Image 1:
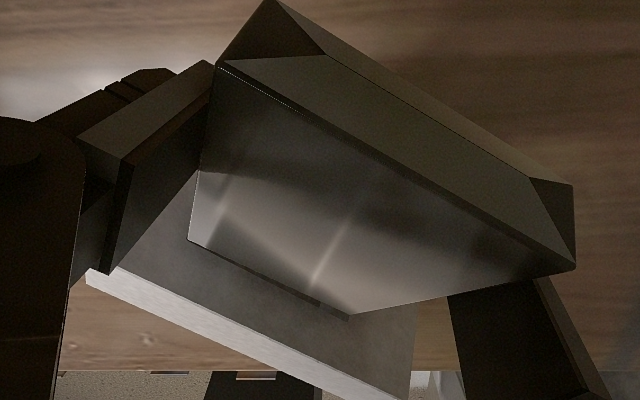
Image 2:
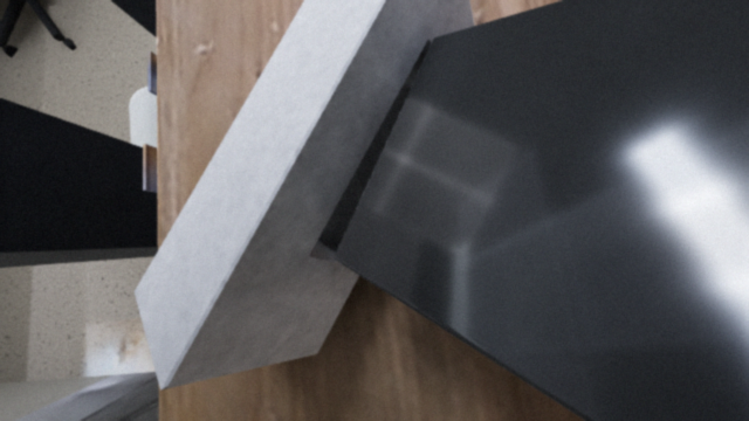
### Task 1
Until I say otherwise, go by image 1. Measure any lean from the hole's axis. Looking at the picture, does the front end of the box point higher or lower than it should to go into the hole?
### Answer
higher
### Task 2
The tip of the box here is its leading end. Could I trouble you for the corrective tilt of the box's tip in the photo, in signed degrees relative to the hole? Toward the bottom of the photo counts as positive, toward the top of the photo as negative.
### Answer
+6°
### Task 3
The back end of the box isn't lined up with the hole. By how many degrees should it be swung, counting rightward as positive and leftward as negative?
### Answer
+7°
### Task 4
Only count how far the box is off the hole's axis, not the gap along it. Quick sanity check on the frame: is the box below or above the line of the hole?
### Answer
Below
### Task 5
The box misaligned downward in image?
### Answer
Yes
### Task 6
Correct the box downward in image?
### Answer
No
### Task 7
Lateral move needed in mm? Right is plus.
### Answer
2.3 mm
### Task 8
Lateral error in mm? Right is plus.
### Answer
-2.3 mm
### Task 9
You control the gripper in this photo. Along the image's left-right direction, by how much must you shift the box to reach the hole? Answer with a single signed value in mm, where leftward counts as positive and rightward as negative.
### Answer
-2.3 mm
